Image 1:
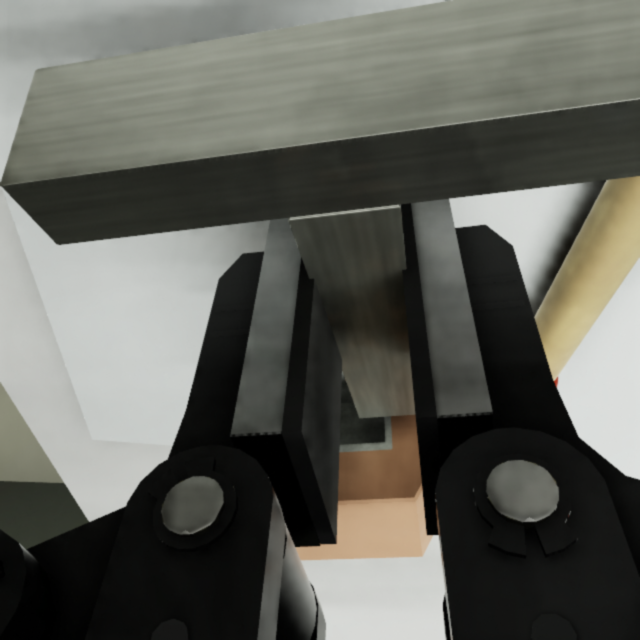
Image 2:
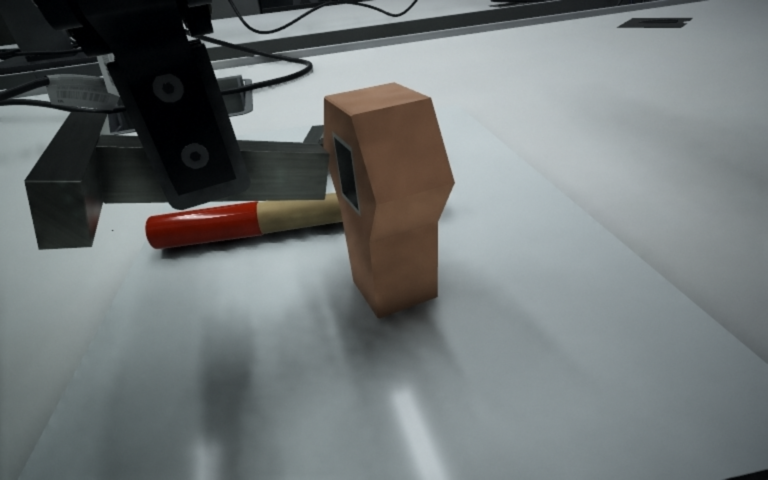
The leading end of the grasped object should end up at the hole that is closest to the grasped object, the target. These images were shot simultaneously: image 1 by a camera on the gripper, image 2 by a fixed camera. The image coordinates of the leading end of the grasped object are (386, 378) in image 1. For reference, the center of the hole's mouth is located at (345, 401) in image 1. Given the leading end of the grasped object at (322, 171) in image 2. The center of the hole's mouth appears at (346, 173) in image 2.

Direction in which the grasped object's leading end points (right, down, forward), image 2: [0.90, -0.06, 0.43]
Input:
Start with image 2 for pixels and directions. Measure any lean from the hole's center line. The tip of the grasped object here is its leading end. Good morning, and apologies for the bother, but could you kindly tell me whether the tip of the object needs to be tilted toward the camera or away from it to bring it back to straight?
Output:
Toward
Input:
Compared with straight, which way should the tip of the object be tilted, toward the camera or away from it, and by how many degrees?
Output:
Toward the camera, 6°
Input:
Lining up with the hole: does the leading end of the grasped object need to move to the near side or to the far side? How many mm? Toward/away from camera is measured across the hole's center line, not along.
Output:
8 mm to the near side
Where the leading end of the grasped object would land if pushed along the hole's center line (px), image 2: (337, 167)
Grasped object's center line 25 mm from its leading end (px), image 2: (240, 170)
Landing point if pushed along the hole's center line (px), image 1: (389, 394)
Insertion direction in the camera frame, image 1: [0.17, 0.68, 0.71]
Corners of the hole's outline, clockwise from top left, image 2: (333, 137), (350, 151), (358, 211), (342, 192)
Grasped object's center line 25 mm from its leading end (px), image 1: (374, 314)
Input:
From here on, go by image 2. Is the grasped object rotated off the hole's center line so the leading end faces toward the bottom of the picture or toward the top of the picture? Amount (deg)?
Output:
14 degrees down
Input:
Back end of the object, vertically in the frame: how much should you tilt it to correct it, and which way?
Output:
14°, down
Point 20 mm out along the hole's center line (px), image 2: (281, 190)
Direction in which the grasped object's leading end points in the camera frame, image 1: [0.17, 0.46, 0.87]
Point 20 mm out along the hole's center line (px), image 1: (328, 332)
